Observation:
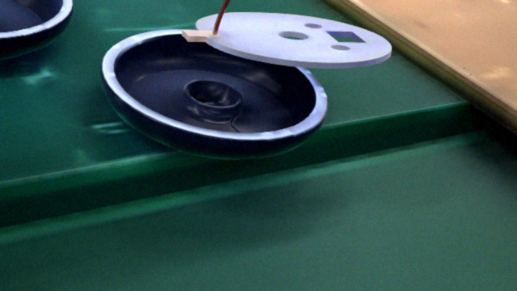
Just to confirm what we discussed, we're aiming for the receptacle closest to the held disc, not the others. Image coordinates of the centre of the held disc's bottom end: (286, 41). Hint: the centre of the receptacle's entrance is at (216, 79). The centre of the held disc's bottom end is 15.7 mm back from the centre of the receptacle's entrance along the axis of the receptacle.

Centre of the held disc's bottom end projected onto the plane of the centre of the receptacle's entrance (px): (275, 89)
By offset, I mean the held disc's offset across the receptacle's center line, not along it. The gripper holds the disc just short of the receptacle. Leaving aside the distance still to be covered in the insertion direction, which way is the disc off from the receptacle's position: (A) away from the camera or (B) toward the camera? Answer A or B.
A
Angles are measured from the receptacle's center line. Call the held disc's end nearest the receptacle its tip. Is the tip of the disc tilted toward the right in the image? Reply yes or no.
yes
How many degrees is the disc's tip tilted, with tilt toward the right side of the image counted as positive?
6°
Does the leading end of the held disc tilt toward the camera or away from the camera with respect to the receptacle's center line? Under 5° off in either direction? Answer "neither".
Toward
